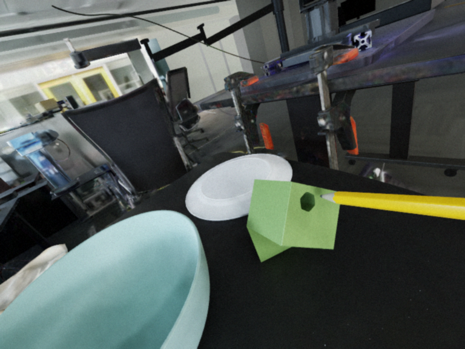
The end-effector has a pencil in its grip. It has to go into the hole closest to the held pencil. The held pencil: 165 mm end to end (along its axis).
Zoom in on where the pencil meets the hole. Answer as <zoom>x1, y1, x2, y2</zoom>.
<zoom>280, 160, 380, 260</zoom>
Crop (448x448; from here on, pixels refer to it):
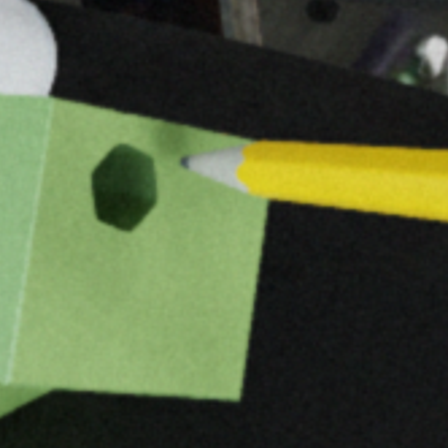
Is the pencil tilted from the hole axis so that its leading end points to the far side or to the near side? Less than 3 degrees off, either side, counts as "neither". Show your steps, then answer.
If it were straight, the pencil would be seen about 46° from end-on
It's seen about 42° from end-on
Its back end leans 46 - 42 = 4° to the near side, so its leading end points to the far side
Final answer: far side
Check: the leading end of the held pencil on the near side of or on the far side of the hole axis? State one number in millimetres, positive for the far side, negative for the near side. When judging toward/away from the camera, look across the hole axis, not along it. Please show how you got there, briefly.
Leading end at (182, 161), hole at (125, 187)
Gap along the axis ≈ 4.3 mm
Pushed straight in, it lands at (161, 158)
Its miss has a component of 32.0 px to the far side
Scale that way ≈ 5.01 px/mm
Offset = 32.0 / 5.01 = 6.4 mm
Final answer: 6.4
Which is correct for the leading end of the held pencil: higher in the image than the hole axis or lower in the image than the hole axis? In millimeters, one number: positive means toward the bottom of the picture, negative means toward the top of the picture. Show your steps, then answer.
Leading end at (182, 161), hole at (125, 187)
Gap along the axis ≈ 4.3 mm
Pushed straight in, it lands at (161, 158)
Its miss has a component of 34.1 px toward the top of the picture
Scale that way ≈ 6.46 px/mm
Offset = 34.1 / 6.46 = 5.3 mm
Final answer: -5.3
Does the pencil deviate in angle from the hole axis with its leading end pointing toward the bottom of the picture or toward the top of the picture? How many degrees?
down, 2 degrees
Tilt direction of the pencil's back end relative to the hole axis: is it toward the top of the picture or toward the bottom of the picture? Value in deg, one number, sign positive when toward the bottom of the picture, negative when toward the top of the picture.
-2
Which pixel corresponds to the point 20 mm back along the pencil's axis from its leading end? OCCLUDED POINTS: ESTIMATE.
(294, 172)
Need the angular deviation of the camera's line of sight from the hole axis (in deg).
43 degrees
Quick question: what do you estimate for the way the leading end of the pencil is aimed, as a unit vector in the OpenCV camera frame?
[-0.31, 0.04, 0.95]
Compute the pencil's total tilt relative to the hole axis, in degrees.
4 degrees
